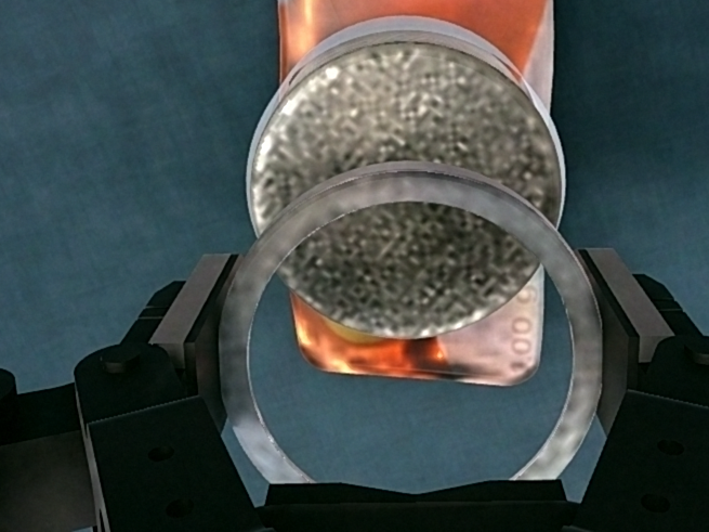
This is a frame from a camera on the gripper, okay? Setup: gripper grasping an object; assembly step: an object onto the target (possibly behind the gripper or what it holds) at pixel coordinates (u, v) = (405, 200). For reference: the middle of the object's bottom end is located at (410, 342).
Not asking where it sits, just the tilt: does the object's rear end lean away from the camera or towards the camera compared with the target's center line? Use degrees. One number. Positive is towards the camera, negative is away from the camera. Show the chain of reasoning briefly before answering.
If it were straight, the object would be seen about 29° from end-on
It's seen about 22° from end-on
Its rear end leans 29 - 22 = 7° towards the camera, so its leading end points away from the camera
Answer: +7
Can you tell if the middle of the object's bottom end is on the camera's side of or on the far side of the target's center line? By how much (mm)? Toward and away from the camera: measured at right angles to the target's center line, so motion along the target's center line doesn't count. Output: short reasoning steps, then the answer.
Leading end at (410, 342), target at (405, 200)
Gap along the axis ≈ 12.4 mm
Pushed straight on, it lands at (409, 307)
Its miss has a component of 107.5 px away from the camera
Scale that way ≈ 5.14 px/mm
Offset = 107.5 / 5.14 = 20.9 mm
Answer: far side, 20.9 mm
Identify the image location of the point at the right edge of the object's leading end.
(594, 339)
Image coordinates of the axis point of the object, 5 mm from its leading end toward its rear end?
(410, 354)
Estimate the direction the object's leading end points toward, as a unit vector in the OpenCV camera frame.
[0.00, -0.12, 0.99]
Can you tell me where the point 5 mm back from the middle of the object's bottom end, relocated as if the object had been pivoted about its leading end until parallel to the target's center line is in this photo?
(410, 358)
